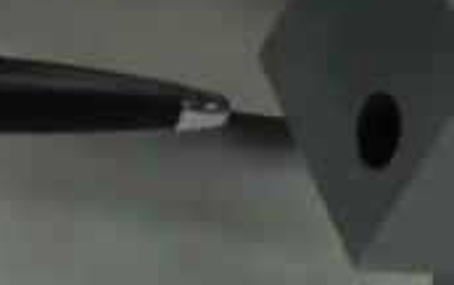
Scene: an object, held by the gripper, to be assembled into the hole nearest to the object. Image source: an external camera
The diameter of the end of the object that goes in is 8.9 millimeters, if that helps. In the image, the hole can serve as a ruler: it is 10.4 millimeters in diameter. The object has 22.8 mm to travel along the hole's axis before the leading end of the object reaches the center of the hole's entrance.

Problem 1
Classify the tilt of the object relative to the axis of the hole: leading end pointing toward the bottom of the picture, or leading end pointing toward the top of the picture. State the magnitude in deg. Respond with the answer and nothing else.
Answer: up, 2.9°

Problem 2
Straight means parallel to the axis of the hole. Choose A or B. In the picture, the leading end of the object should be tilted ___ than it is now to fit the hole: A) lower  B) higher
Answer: A

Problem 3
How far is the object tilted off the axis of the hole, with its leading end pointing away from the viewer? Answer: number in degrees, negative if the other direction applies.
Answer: -1.7

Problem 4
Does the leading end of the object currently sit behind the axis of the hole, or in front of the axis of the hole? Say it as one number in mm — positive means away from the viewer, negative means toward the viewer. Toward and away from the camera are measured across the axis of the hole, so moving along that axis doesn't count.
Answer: -1.7

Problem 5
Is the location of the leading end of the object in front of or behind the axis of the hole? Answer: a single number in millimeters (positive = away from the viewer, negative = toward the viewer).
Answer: -1.7
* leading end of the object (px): (225, 110)
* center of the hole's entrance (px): (378, 130)
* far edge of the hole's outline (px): (357, 128)
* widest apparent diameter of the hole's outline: 79 px
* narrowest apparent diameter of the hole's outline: 43 px
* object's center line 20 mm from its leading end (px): (58, 99)
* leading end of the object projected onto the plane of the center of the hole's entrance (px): (385, 128)
